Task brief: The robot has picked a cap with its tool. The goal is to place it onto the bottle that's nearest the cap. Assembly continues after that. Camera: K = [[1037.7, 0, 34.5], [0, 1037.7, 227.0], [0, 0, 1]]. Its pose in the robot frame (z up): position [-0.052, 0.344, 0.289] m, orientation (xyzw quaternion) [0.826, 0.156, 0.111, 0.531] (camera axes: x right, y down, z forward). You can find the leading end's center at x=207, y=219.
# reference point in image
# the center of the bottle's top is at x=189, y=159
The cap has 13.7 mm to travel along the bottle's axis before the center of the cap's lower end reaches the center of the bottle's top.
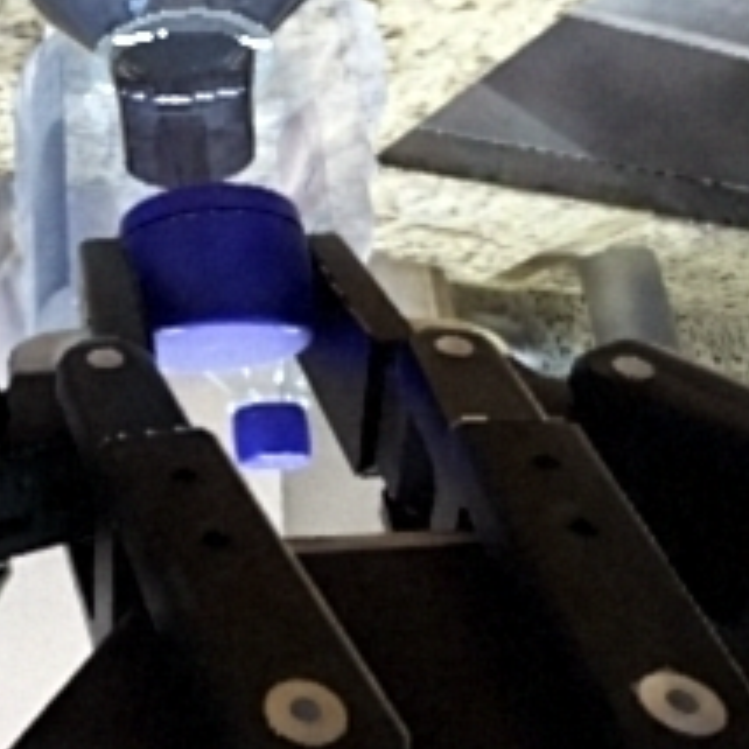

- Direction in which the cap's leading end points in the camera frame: [-0.02, -0.92, 0.40]
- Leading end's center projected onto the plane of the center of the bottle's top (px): x=199, y=144

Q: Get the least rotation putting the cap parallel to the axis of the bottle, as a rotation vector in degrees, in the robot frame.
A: [-1, 0, 0]

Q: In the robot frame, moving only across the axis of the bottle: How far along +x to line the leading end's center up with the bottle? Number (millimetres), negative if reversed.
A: +1.0

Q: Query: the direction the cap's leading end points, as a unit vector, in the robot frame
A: [-0.01, 0.02, -1.00]

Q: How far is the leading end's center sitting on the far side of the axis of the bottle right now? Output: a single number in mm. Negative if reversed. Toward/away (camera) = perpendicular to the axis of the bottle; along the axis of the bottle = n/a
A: -4.9
